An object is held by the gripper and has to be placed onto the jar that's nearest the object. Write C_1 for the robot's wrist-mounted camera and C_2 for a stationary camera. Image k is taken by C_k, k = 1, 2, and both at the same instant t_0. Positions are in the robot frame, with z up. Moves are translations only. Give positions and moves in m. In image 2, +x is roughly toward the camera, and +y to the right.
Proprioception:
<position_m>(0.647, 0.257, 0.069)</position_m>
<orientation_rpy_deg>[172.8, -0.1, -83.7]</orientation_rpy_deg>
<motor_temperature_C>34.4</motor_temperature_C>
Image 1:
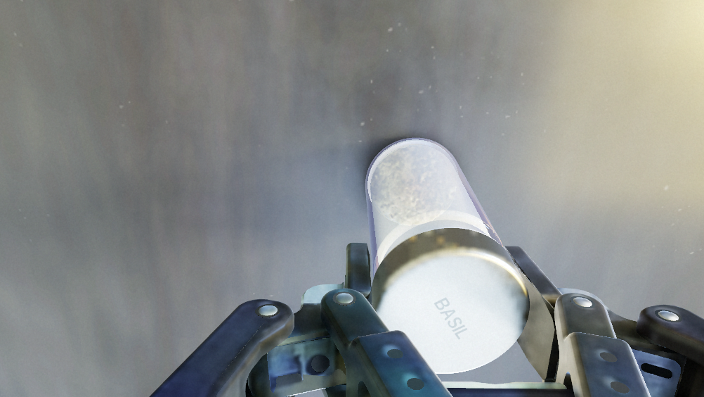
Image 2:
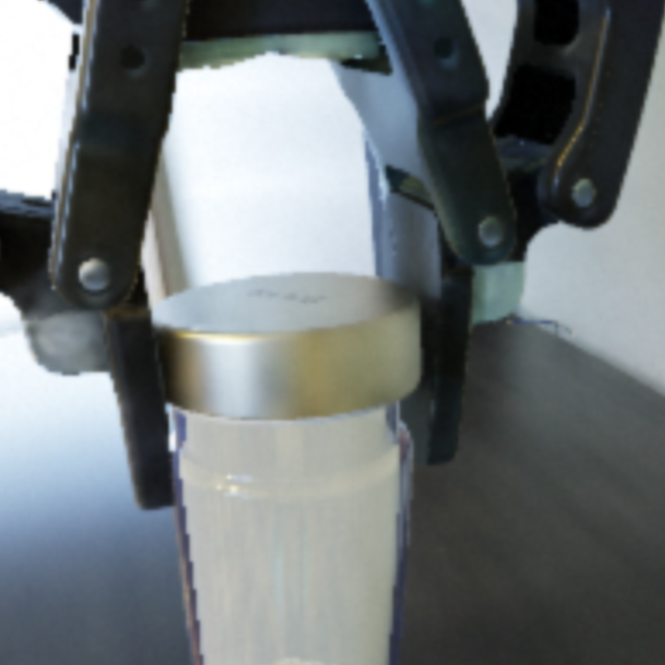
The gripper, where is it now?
(0.647, 0.257, 0.069)
